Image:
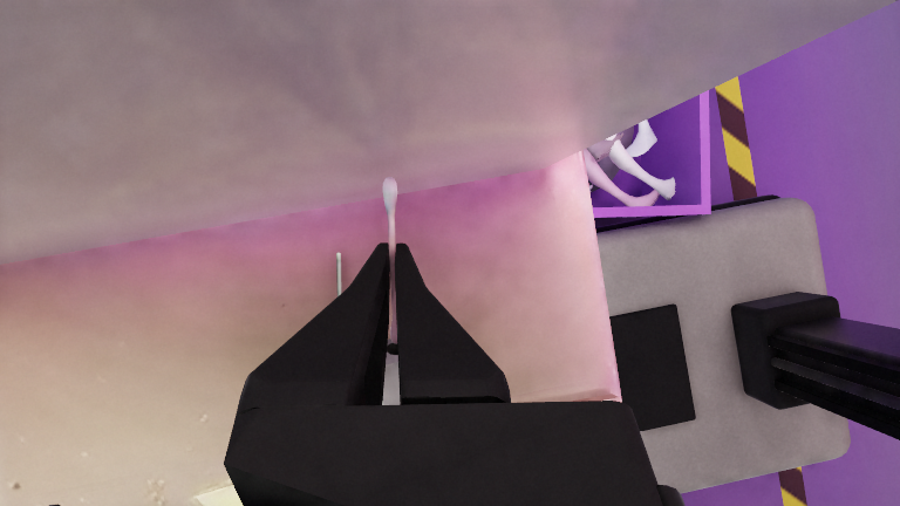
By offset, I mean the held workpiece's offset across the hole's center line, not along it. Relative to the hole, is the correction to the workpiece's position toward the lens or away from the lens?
Toward the lens
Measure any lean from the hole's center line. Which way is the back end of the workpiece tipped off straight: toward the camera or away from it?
The back end is tipped toward the camera.
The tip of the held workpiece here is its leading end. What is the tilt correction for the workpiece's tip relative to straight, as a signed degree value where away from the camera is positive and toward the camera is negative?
-15°
